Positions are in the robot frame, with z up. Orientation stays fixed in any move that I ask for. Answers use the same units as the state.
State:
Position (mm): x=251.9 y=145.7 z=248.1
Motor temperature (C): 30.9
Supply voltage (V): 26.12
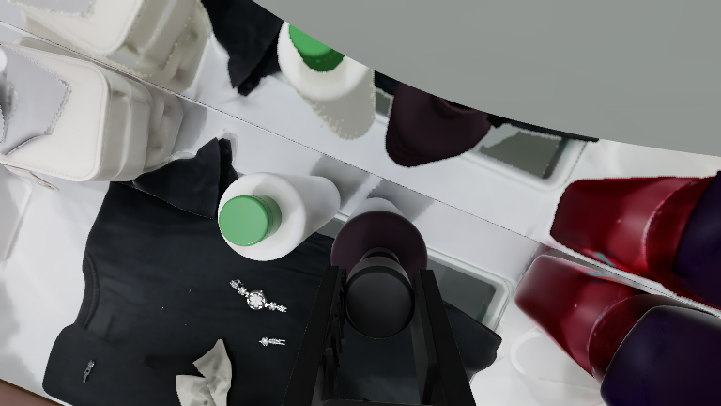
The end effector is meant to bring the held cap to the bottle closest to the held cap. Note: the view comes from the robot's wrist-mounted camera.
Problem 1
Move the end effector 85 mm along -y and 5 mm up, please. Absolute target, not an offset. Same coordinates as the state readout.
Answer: x=251.9 y=60.7 z=253.1
